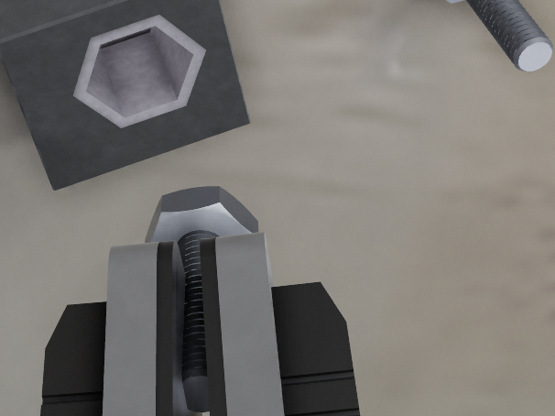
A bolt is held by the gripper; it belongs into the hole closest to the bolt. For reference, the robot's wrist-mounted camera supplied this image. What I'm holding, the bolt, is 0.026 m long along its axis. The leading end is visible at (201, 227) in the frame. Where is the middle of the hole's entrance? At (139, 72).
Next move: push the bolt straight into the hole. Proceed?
Not yet. Swing the bolt's tail end 13 degrees right and 11 degrees away from the camera, pivoting on its leading end. Then guide it straight in.
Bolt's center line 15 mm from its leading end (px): (201, 315)
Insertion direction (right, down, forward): [-0.23, -0.58, 0.78]
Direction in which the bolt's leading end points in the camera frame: [0.04, -0.50, 0.86]
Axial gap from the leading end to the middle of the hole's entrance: 30 mm
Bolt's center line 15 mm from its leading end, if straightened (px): (238, 323)
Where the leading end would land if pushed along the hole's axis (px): (141, 70)
